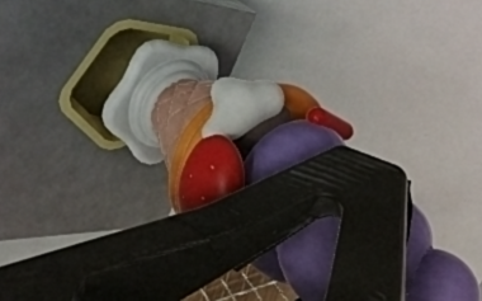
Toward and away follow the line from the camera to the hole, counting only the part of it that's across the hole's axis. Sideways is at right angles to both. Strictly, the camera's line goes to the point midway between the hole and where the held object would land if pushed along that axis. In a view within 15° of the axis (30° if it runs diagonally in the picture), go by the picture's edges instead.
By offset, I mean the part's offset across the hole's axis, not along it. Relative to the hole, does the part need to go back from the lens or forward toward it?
Forward toward the lens, 5.2 mm.
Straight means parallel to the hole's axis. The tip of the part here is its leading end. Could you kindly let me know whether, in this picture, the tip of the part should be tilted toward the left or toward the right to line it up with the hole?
The tip should be tilted toward the right.
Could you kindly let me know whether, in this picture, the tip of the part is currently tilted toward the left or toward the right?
The tip is tilted toward the left.
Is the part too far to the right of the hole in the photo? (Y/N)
Y
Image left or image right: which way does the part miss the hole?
Image right
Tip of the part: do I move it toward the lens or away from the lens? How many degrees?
Toward the lens, 6°
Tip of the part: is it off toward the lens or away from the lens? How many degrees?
Away from the lens, 6°
